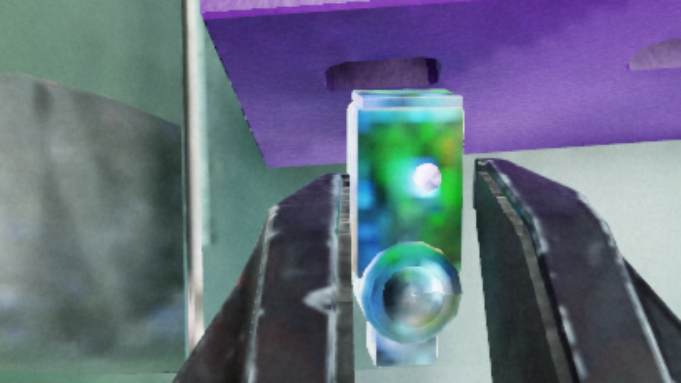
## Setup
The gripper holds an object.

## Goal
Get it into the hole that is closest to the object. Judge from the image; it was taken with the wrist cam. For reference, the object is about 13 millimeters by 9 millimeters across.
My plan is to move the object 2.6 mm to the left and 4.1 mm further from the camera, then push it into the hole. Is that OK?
No. Tilt the object's tail end 5° to the right and 24° nearer to the camera, pivoting on its leading end. Twist it 8° anticlockwise, as seen from its tail end. Then make that move, and push it straight in.

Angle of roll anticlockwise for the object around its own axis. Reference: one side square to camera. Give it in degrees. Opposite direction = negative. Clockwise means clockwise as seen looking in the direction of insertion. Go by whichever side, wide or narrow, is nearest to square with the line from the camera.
-12

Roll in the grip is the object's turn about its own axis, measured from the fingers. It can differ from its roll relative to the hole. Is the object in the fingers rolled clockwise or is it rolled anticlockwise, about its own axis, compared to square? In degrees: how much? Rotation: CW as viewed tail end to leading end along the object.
Clockwise, 8°

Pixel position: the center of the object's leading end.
[405, 92]

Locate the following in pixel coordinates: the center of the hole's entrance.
[382, 74]

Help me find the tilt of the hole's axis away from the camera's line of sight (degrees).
70°

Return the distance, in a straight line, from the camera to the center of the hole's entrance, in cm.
10.8 cm

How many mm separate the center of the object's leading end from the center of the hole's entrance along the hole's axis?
4.0 mm

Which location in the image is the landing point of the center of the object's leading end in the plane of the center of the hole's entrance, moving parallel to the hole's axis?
[402, 61]

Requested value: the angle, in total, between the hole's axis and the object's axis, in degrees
25°
